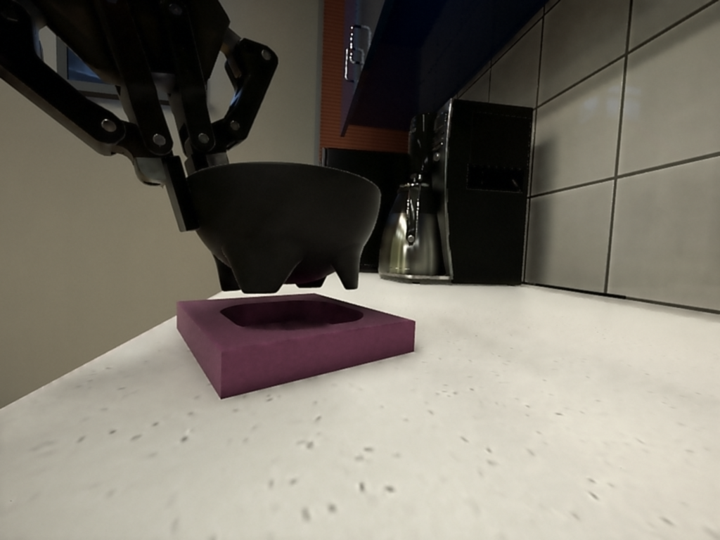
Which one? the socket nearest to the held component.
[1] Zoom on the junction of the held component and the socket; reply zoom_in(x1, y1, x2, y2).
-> zoom_in(100, 150, 370, 420)
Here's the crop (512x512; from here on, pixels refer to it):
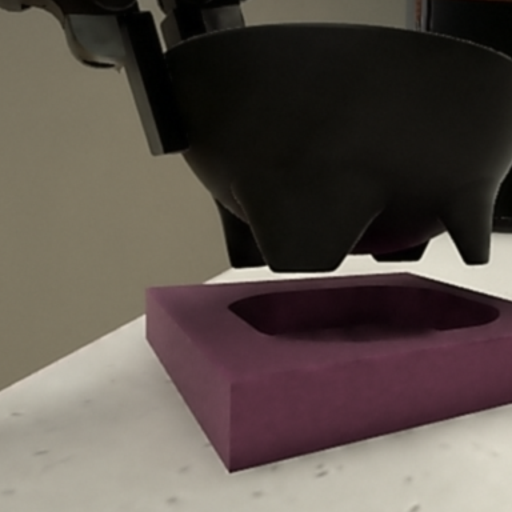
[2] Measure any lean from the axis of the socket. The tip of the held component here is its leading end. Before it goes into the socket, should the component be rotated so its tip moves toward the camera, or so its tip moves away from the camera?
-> It should be rotated so its tip moves away from the camera.
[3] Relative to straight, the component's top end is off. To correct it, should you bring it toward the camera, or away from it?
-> toward
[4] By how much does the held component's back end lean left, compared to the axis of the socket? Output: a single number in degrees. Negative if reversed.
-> 2
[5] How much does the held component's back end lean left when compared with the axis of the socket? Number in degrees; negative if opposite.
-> 2
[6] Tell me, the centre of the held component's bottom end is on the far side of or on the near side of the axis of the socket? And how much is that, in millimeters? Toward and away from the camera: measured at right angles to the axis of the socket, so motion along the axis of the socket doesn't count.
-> Hard to tell from this view: probably between 6.0 mm to the near side and 4.0 mm to the far side. I'd look again from closer, or from another side.
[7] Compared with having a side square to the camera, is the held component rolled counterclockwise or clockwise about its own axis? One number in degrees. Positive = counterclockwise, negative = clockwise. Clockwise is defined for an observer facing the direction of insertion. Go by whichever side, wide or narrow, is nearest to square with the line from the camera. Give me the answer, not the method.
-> 23
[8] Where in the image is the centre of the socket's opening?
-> [366, 307]
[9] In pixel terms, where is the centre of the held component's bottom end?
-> [360, 266]
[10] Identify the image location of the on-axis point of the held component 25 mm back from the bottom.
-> [359, 194]
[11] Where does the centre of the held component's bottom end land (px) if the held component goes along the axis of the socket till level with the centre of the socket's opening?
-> [358, 308]
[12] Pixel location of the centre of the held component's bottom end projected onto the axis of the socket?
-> [368, 265]
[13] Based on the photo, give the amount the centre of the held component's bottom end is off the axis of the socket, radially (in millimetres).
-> 3.4 mm
